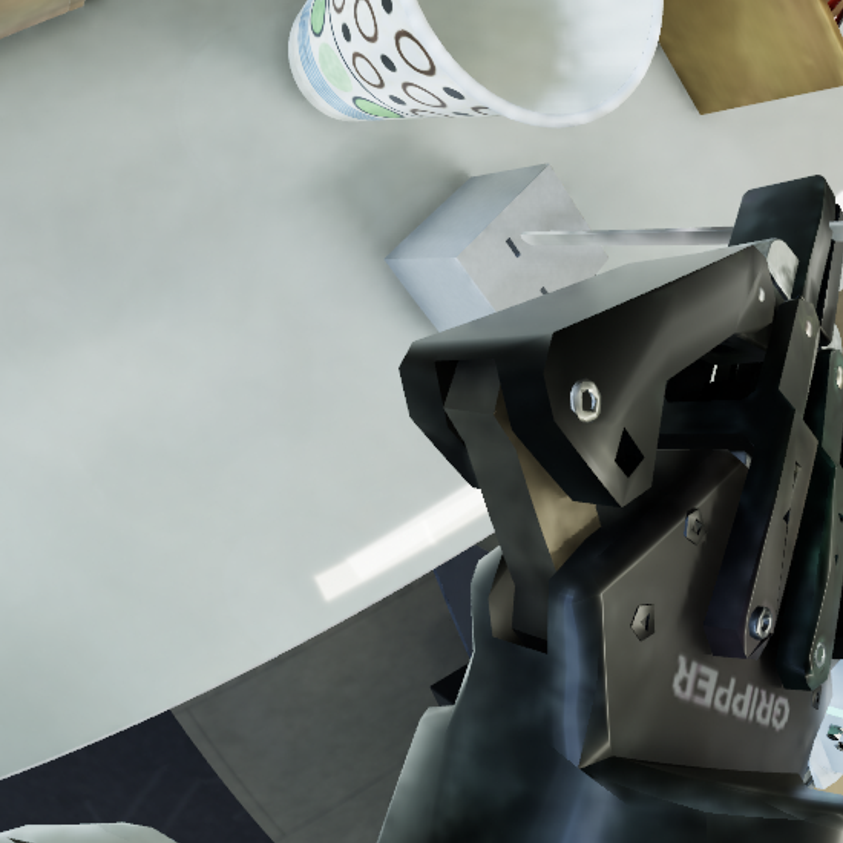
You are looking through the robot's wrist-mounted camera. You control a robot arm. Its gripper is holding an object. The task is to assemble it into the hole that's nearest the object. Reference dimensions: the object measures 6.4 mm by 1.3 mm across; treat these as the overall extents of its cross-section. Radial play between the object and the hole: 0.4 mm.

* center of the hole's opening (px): (513, 247)
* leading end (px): (524, 238)
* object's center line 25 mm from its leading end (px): (576, 238)
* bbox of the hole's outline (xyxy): [505, 236, 521, 258]
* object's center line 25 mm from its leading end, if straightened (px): (575, 235)
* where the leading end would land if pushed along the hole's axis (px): (513, 239)

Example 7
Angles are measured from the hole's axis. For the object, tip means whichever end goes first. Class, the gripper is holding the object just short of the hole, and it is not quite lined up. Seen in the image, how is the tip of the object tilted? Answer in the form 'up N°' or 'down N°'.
up 2.2°

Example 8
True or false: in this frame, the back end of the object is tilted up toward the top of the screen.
False

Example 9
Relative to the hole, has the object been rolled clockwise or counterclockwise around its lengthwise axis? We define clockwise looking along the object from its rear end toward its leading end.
counterclockwise

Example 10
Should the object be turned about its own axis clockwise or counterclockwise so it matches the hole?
clockwise

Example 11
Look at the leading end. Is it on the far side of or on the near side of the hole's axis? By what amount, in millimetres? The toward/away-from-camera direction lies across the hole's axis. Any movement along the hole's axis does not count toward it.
0.3 mm to the far side
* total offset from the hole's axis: 2.7 mm
